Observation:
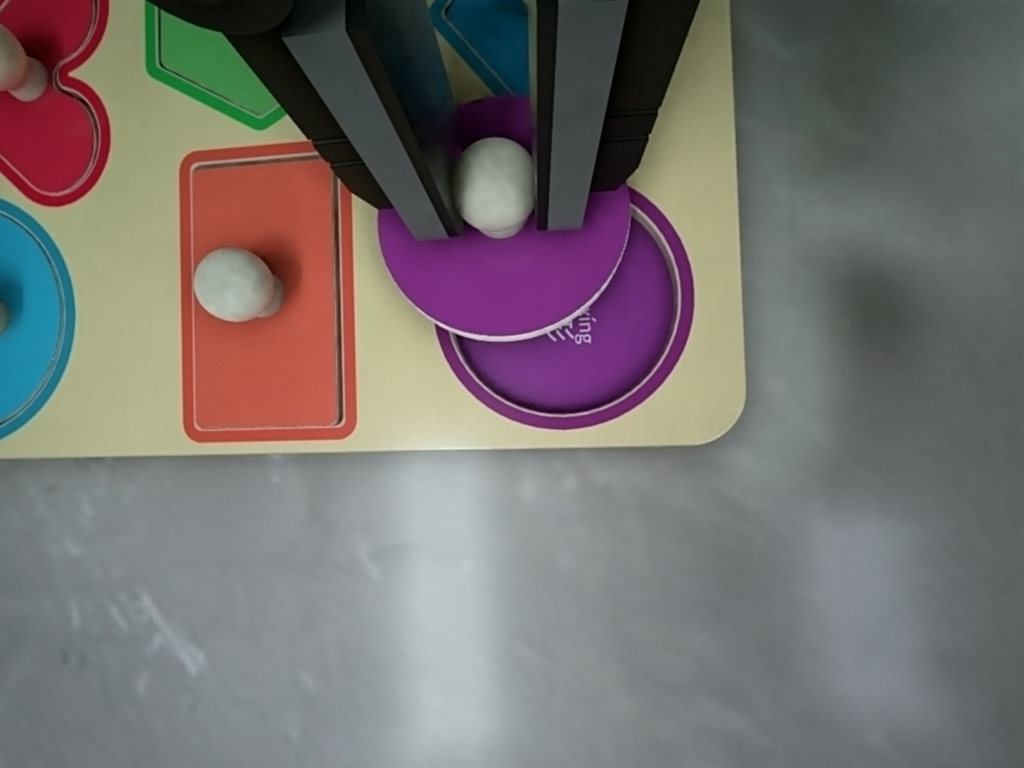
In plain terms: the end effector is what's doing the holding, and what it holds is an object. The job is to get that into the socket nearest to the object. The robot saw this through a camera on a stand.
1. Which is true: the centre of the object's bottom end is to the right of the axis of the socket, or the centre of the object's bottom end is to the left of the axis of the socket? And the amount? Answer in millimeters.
left, 8.0 mm

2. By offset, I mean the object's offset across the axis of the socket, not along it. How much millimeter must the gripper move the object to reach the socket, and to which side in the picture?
8.0 mm to the right

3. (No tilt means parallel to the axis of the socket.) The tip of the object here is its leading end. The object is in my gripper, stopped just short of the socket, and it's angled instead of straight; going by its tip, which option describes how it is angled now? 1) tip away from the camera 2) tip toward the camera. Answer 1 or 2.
2

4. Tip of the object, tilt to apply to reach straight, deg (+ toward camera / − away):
-5.4°

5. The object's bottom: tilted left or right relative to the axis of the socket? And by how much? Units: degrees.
left, 1.3°

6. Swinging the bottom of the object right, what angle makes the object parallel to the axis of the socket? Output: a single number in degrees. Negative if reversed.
1.3

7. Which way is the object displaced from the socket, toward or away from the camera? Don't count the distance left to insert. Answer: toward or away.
away

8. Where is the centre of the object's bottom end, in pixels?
(502, 221)

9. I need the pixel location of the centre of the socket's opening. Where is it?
(560, 299)

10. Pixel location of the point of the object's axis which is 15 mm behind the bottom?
(491, 169)

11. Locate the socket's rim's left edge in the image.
(447, 318)

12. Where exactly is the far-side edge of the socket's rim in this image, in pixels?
(542, 186)

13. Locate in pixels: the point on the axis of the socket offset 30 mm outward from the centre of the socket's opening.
(564, 245)

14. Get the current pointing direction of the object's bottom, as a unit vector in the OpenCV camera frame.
[0.08, 0.11, 0.99]

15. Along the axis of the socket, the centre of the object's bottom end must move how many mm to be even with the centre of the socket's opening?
Hard to tell from nearly end-on: roughly 5 to 16 mm. A side view would help.

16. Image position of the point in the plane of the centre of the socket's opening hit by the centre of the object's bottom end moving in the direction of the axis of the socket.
(507, 237)

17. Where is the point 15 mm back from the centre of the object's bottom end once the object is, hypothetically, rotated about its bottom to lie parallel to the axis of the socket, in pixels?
(490, 179)

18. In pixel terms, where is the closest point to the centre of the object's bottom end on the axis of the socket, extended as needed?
(560, 289)
